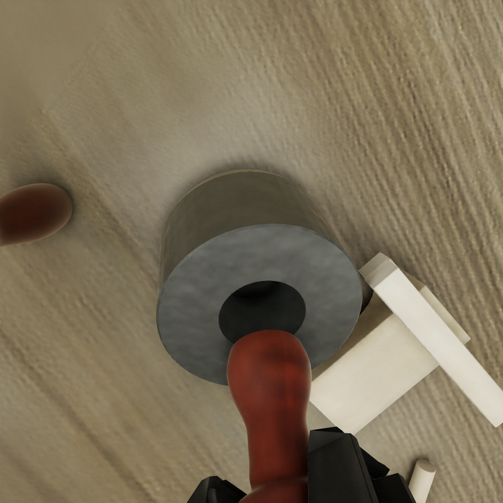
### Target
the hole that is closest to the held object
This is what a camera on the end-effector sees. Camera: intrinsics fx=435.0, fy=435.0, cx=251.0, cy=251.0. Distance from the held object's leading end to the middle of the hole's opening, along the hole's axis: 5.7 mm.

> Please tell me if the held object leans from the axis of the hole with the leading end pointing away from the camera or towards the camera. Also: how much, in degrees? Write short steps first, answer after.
If it were straight, the held object would be seen about 46° from end-on
It's seen about 55° from end-on
Its tail end leans 55 - 46 = 9° away from the camera, so its leading end points towards the camera
Answer: towards, 9°
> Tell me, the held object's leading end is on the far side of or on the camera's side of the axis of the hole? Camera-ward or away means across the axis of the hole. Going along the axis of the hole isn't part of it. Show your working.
Leading end at x=265, y=351, hole at x=262, y=316
Gap along the axis ≈ 5.7 mm
Pushed straight in, it lands at x=262, y=338
Its miss has a component of 21.5 px away from the camera
Scale that way ≈ 2.39 px/mm
Offset = 21.5 / 2.39 = 9.0 mm
Answer: far side
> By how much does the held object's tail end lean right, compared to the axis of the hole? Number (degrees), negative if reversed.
-5
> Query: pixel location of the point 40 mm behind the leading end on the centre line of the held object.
x=286, y=492
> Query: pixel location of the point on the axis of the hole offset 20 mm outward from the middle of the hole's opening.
x=275, y=365
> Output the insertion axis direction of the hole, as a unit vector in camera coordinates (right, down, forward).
[-0.15, -0.53, 0.84]
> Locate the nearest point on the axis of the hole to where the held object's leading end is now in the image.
x=266, y=329
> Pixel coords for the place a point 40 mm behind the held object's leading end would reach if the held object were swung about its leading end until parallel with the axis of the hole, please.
x=297, y=478
